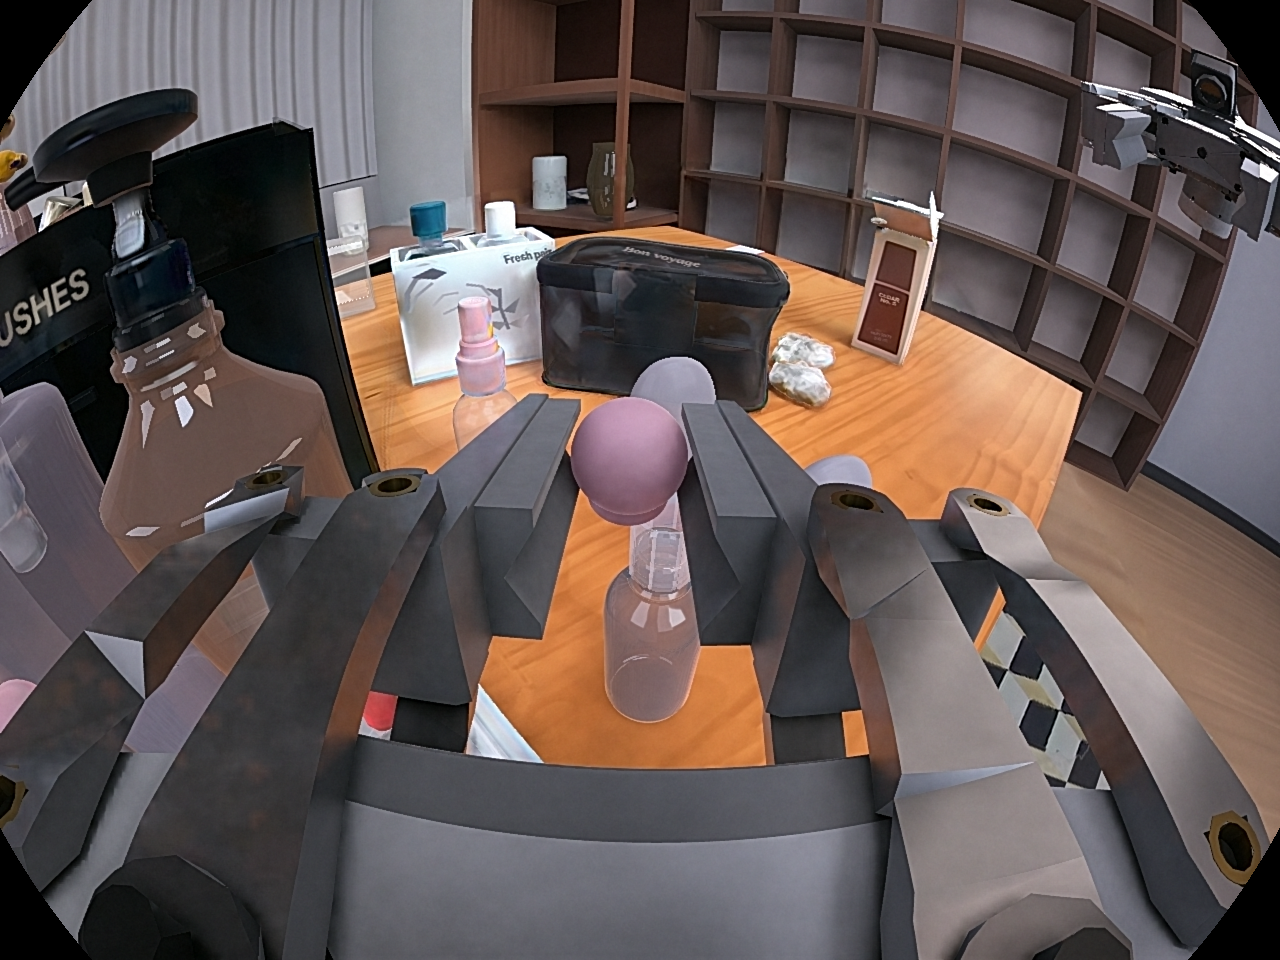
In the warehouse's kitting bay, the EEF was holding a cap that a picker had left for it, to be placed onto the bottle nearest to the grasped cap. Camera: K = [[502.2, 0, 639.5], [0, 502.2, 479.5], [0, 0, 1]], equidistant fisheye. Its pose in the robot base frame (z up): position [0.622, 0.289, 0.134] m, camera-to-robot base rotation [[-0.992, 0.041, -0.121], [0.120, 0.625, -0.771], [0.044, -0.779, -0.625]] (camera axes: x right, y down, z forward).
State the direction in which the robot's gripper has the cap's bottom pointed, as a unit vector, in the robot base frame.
[-0.03, -0.22, -0.98]
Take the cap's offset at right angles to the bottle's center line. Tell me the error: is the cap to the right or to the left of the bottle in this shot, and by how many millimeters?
To the left, 9.7 millimeters
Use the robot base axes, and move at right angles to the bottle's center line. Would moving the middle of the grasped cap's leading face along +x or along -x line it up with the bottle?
-x
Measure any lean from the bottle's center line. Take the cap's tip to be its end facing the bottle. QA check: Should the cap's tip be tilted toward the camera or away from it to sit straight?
The tip should be tilted 13° toward the camera.
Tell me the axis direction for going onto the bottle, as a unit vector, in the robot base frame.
[0.00, 0.00, -1.00]
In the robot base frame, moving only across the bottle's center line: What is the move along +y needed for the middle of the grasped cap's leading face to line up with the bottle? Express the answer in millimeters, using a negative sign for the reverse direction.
1.1
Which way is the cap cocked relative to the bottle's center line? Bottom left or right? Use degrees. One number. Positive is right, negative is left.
0
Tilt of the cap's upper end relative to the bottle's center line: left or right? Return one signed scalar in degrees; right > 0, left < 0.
0
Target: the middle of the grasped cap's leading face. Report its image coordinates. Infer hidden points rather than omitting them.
(628, 492)
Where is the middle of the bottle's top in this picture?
(667, 510)
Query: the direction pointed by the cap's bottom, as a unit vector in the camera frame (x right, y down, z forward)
[-0.04, 0.62, 0.78]
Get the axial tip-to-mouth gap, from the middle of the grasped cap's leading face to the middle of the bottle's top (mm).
5.3 mm
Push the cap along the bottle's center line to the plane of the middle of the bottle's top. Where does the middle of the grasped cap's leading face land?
(627, 509)
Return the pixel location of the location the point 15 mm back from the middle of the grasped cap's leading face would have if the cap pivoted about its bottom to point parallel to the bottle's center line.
(630, 439)
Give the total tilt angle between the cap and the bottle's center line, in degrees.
13°
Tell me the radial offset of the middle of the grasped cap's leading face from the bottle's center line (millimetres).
9.7 mm
